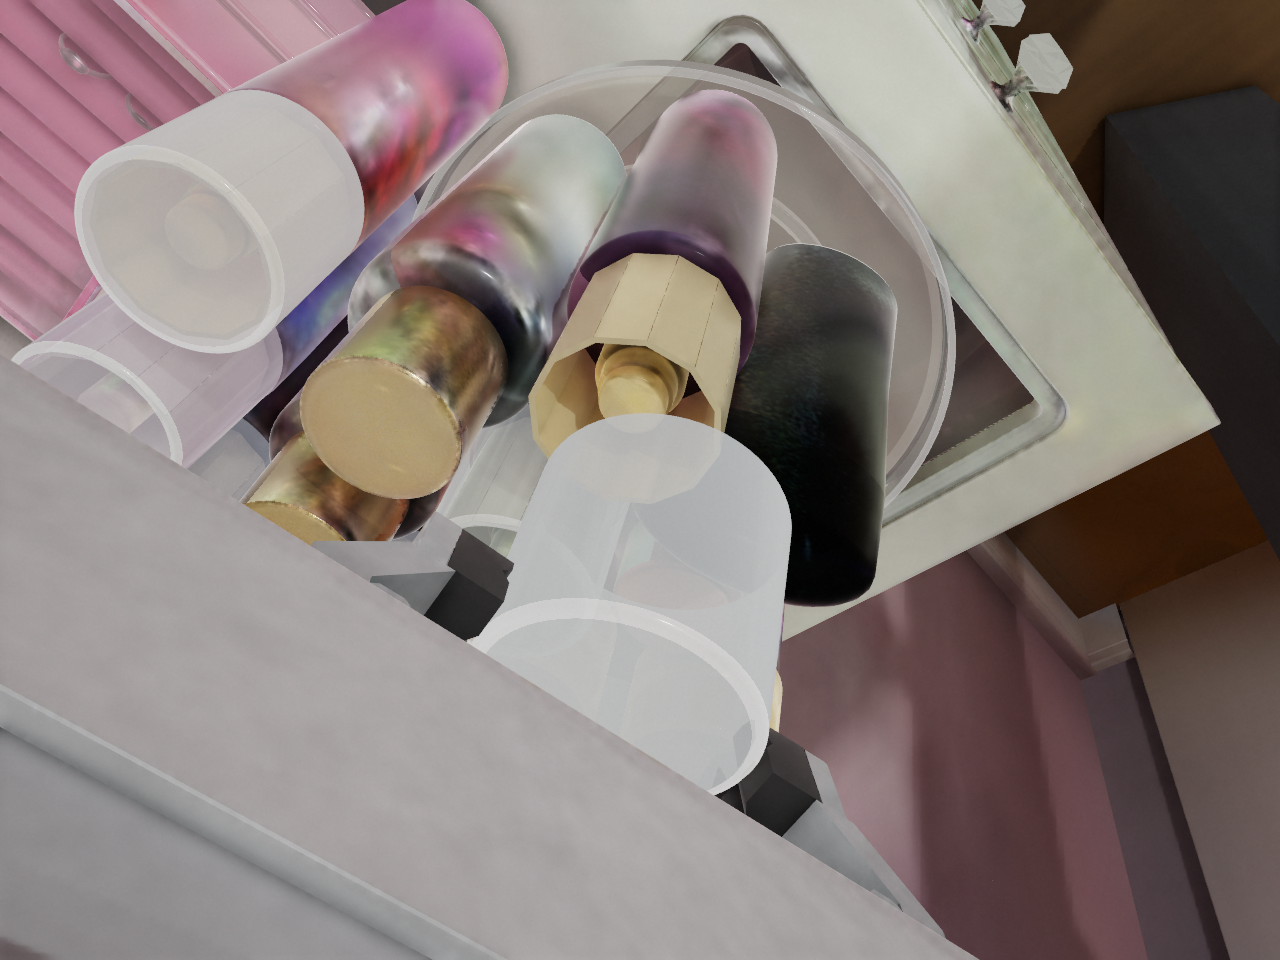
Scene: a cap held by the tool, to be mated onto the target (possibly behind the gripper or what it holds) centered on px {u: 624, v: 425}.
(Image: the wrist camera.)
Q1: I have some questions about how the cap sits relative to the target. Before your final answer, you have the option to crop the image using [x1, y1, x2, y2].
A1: [430, 240, 1000, 810]
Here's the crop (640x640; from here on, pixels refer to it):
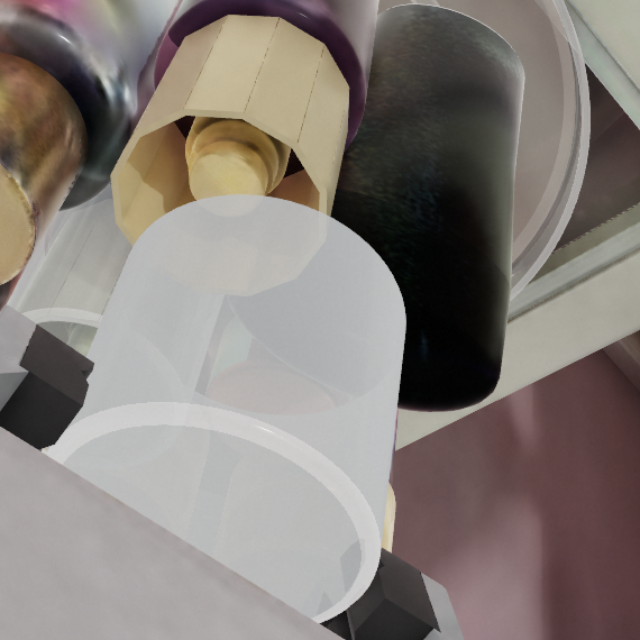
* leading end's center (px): (261, 312)
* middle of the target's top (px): (217, 208)
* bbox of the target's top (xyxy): [112, 109, 327, 295]
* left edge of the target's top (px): (111, 174)
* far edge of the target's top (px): (194, 291)
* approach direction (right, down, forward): [0.18, -0.59, 0.79]
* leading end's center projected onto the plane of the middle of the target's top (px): (285, 218)
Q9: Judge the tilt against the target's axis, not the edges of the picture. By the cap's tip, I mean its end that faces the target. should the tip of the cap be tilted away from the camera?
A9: yes
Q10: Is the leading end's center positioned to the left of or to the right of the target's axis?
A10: right
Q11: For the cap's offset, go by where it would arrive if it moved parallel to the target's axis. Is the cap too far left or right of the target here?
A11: right
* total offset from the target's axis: 13.3 mm
